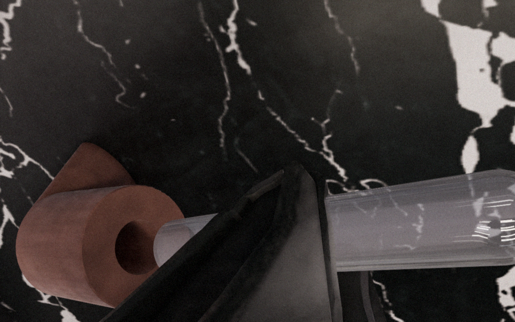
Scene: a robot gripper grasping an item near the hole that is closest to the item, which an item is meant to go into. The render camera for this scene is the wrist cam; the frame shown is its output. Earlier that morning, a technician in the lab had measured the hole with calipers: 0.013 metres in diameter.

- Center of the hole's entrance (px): [139, 247]
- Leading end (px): [178, 248]
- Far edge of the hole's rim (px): [163, 248]
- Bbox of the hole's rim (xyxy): [115, 219, 163, 275]
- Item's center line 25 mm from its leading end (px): [255, 240]
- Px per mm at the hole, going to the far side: 3.7
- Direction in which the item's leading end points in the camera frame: [-0.66, 0.16, 0.74]
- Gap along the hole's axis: 19.0 mm
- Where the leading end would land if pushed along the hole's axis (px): [132, 246]

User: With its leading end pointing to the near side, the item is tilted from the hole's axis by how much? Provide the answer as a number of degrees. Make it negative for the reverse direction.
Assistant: -1

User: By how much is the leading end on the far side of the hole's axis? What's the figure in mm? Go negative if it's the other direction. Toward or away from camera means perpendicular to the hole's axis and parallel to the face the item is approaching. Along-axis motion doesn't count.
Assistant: -1.9

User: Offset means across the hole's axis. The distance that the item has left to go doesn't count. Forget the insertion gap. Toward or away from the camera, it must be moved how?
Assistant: Away from the camera

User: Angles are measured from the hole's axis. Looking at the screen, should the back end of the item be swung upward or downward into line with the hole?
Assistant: downward

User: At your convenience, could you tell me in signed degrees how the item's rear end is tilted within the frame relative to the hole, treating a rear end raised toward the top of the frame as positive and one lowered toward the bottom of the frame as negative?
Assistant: +5°
